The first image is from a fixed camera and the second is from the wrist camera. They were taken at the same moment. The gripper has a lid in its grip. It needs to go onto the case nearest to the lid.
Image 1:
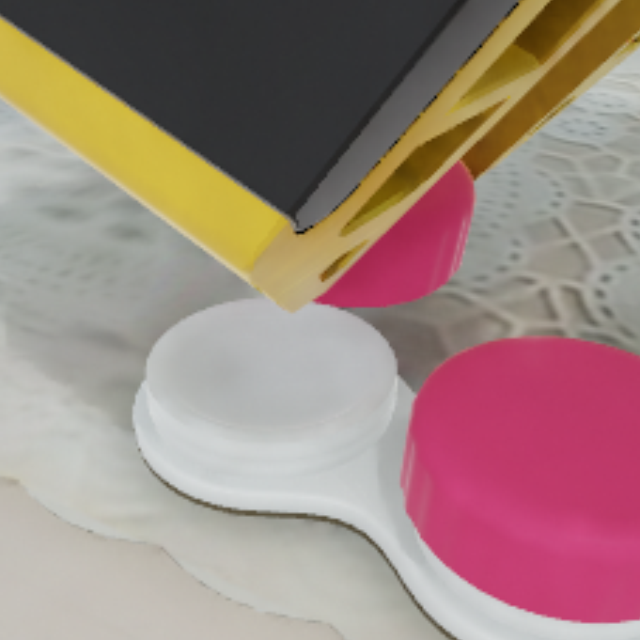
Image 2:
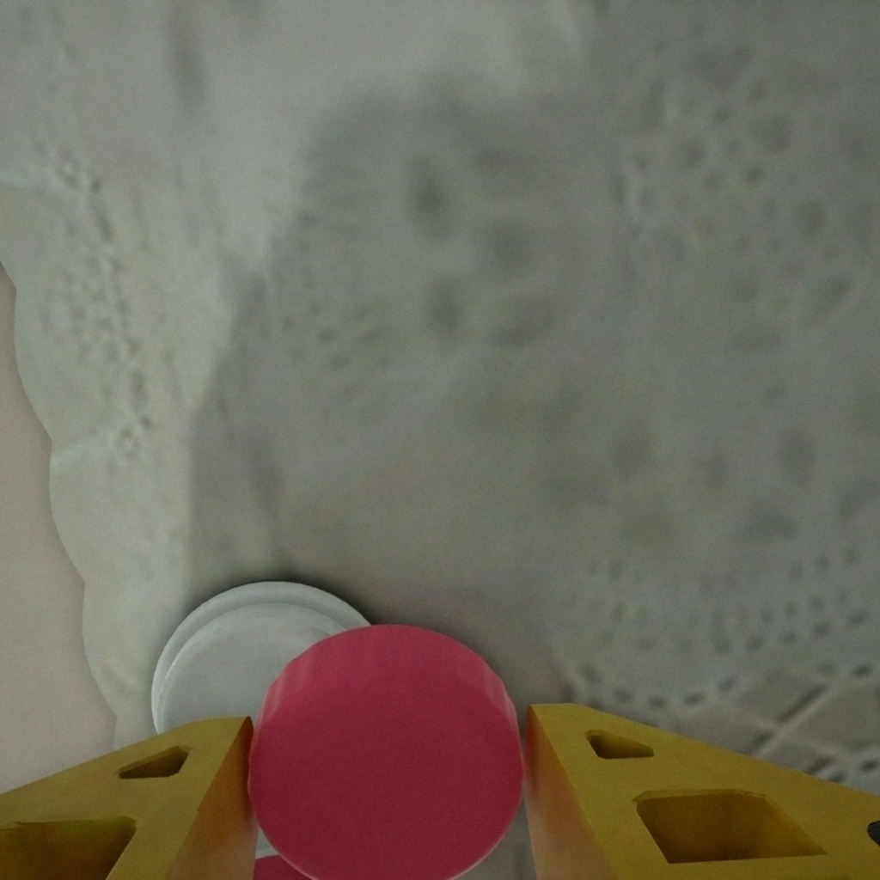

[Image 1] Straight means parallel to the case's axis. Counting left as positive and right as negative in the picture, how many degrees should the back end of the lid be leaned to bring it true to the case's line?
5°

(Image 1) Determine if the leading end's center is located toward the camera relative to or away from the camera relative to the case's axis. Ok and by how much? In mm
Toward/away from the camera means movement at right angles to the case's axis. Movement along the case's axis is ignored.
away, 12 mm

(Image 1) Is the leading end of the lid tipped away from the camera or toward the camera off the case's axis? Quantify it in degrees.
away, 5 degrees

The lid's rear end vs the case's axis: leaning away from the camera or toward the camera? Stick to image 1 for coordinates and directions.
toward
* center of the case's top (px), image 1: x=272, y=359
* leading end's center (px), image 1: x=336, y=231
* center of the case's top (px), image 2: x=268, y=723
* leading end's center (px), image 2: x=387, y=739
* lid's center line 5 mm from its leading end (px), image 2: x=387, y=768
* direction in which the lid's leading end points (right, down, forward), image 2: [-0.05, -0.30, 0.95]
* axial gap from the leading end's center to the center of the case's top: 9 mm
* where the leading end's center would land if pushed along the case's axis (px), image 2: x=386, y=702
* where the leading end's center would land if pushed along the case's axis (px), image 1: x=334, y=299

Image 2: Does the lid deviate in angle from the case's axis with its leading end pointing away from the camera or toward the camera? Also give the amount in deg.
toward, 7 degrees

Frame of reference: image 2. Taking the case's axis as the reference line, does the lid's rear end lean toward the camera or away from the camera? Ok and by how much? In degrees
away, 7 degrees
